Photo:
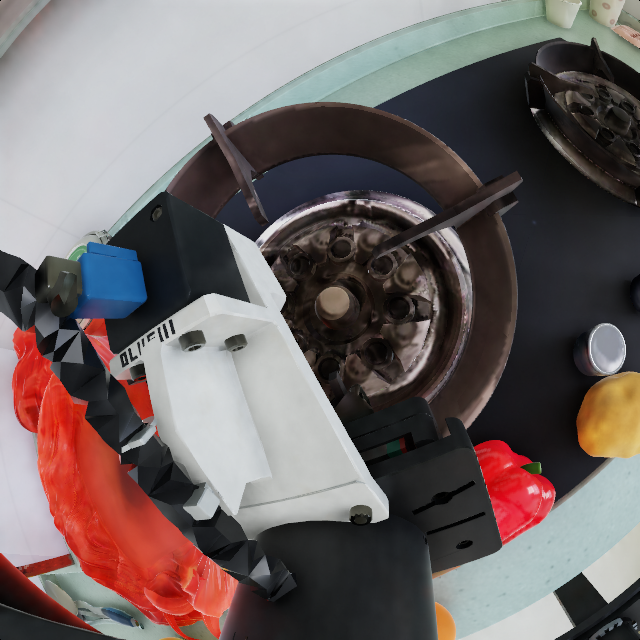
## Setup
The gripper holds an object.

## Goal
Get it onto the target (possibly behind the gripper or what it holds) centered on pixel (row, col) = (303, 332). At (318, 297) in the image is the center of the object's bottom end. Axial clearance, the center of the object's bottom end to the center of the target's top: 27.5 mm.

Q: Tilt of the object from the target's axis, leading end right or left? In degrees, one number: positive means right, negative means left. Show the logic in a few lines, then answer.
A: Leading end at (318, 297)
50 mm back along its center line: (292, 294)
If it were straight, that would be at (289, 271)
The difference has a component of 2.2 px right
At about 1.77 px/mm, that's 2.2 / 1.77 = 1.2 mm
Its tail end leans asin(1.2 / 50) = 1° that way, so its leading end points left
So: -1
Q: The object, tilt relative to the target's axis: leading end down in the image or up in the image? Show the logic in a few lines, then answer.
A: Leading end at (318, 297)
50 mm back along its center line: (292, 294)
If it were straight, that would be at (289, 271)
The difference has a component of 21.8 px down in the image
At about 1.79 px/mm, that's 21.8 / 1.79 = 12.2 mm
Its tail end leans asin(12.2 / 50) = 14° that way, so its leading end points up in the image
So: Up
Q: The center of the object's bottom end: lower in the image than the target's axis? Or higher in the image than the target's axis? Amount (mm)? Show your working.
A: Leading end at (318, 297), target at (332, 303)
Gap along the axis ≈ 27.5 mm
Pushed straight on, it lands at (329, 308)
Its miss has a component of 4.5 px down in the image
Scale that way ≈ 1.28 px/mm
Offset = 4.5 / 1.28 = 3.5 mm
So: Lower, 3.5 mm
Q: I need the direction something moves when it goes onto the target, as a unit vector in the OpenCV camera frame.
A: [0.30, 0.21, 0.93]
